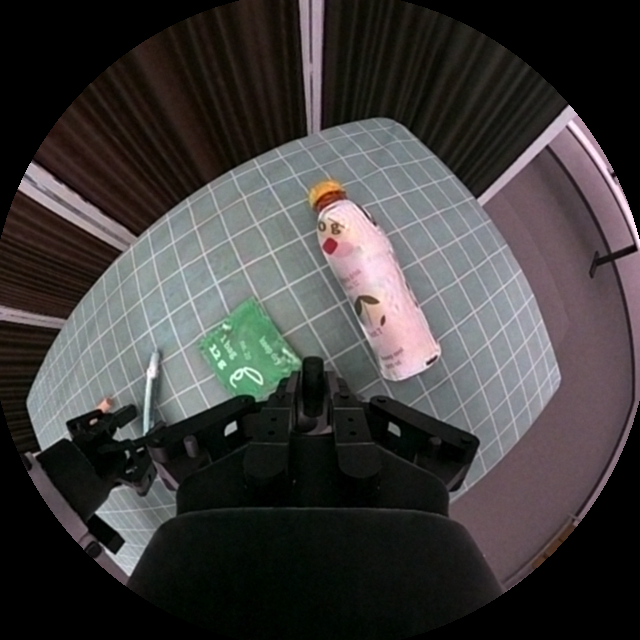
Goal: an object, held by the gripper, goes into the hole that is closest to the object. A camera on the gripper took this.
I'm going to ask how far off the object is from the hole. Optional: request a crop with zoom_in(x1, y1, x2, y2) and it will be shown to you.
zoom_in(240, 350, 350, 460)
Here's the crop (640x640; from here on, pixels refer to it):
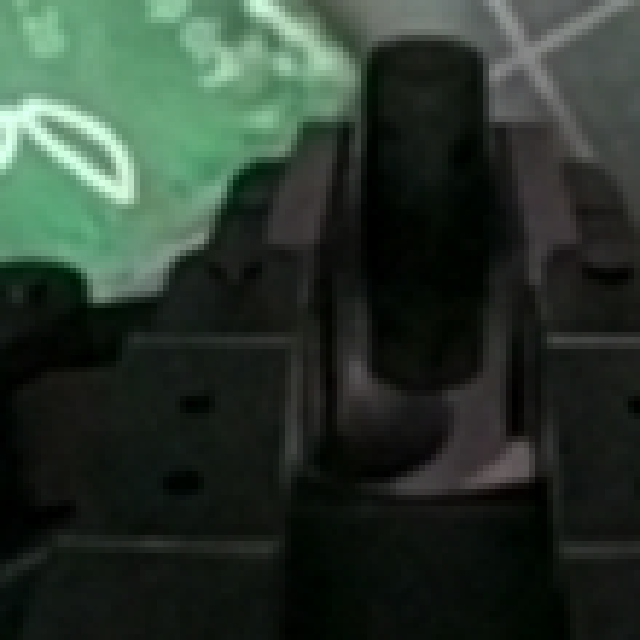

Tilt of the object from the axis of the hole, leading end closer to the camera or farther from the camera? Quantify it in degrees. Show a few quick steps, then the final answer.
If it were straight, the object would be seen about 42° from end-on
It's seen about 51° from end-on
Its tail end leans 51 - 42 = 9° farther from the camera, so its leading end points closer to the camera
Answer: 9 degrees closer

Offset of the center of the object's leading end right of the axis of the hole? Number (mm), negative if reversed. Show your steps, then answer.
Leading end at (425, 352), hole at (369, 419)
Gap along the axis ≈ 13.6 mm
Pushed straight in, it lands at (429, 419)
Its miss has a component of 59.2 px right
Scale that way ≈ 7.59 px/mm
Offset = 59.2 / 7.59 = 7.8 mm
Answer: 7.8

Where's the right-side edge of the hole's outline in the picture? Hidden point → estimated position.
(453, 413)

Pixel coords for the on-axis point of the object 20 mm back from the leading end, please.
(424, 222)

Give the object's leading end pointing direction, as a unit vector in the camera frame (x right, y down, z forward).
[-0.01, 0.96, 0.28]

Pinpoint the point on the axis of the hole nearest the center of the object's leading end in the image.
(362, 352)

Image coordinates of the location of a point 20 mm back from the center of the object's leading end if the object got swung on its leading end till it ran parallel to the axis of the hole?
(419, 239)

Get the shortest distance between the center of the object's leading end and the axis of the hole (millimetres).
7.8
